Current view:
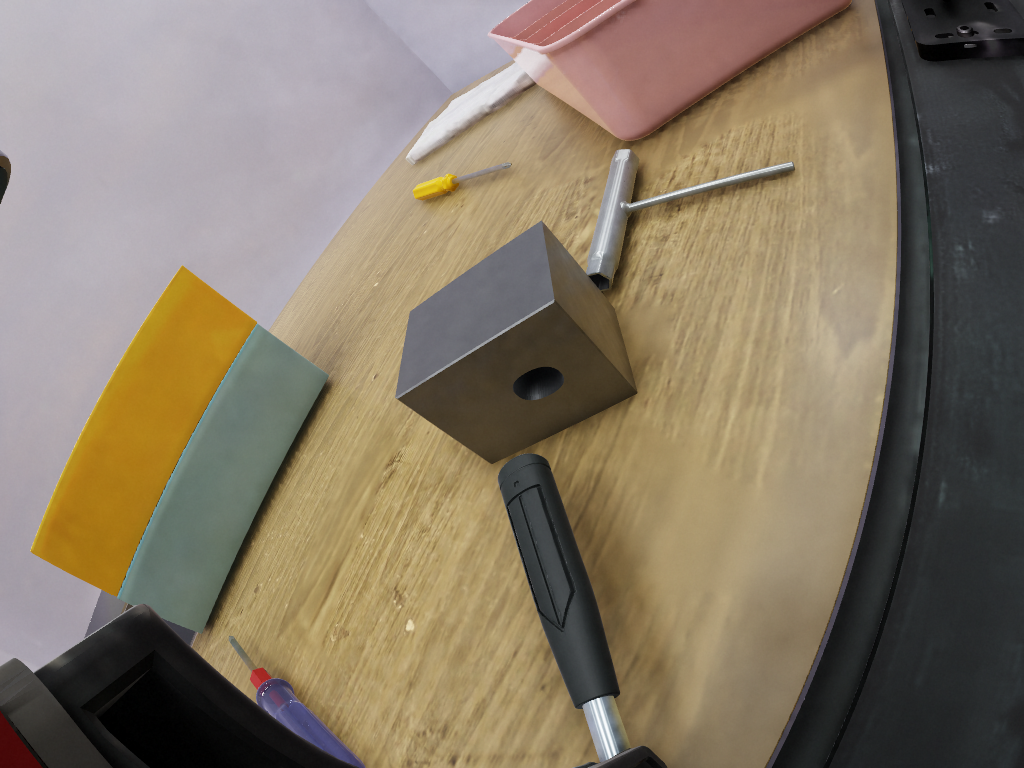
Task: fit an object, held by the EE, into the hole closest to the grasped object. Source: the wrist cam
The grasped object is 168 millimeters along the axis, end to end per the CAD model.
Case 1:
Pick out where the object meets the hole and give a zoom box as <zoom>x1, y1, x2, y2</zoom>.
<zoom>300, 240, 670, 610</zoom>
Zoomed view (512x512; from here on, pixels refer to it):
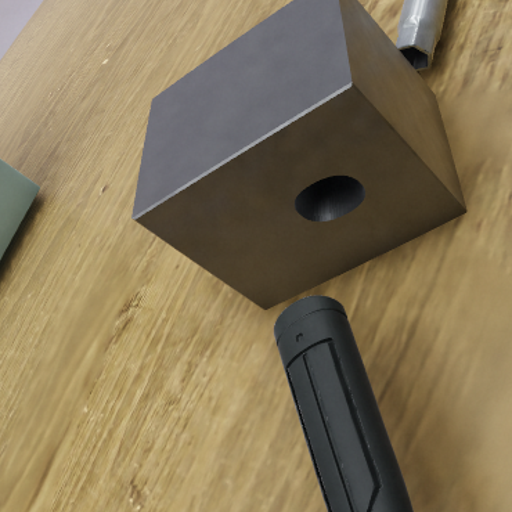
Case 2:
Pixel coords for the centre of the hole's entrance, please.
[329, 199]
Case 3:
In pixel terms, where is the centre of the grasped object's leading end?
[306, 314]
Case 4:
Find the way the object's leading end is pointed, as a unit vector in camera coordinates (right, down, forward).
[-0.22, -0.63, 0.74]
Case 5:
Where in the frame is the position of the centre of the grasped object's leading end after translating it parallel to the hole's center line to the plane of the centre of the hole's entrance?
[302, 226]
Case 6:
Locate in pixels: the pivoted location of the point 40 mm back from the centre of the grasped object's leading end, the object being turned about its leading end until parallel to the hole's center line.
[314, 466]
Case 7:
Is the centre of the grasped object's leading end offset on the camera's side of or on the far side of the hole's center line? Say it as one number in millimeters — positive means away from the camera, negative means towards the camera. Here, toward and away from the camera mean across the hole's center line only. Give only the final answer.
10
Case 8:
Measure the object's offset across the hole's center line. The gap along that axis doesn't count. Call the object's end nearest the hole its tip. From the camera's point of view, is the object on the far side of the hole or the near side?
The far side
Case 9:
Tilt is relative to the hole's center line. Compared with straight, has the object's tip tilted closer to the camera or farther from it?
Farther from the camera.
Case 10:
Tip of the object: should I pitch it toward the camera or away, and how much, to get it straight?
Toward, 5°
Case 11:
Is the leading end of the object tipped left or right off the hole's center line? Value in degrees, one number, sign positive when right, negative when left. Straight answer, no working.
-11
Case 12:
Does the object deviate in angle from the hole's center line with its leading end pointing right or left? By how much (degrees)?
left, 11 deg
